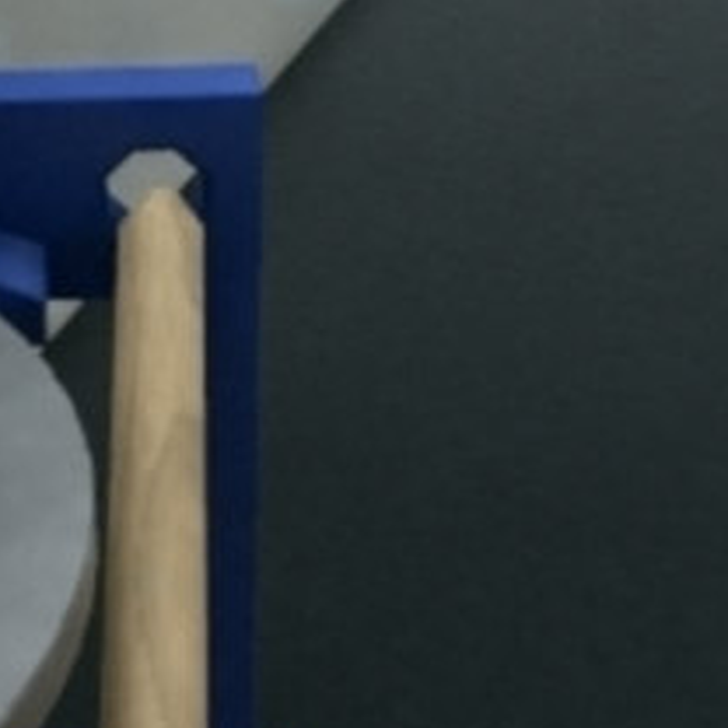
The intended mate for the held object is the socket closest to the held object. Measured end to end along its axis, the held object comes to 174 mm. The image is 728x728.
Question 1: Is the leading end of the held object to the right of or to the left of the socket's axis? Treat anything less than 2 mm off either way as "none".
none

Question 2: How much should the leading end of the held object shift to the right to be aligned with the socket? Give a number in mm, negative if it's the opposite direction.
-1

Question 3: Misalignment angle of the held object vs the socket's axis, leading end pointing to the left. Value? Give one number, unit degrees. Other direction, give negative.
-5

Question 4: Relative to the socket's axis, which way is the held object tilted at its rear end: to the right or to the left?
left

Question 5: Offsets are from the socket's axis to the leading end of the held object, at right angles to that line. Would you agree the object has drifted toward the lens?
Yes

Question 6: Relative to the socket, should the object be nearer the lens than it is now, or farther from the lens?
Farther

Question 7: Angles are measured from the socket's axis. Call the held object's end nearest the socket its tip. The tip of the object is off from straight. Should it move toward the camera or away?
away
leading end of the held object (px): (161, 199)
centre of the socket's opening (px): (155, 198)
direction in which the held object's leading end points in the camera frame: [0.04, -0.63, 0.78]
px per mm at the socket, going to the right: 9.9
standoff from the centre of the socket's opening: 3 mm
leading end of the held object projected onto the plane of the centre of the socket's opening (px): (160, 187)
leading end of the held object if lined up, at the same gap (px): (156, 210)
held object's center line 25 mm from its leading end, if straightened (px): (176, 324)
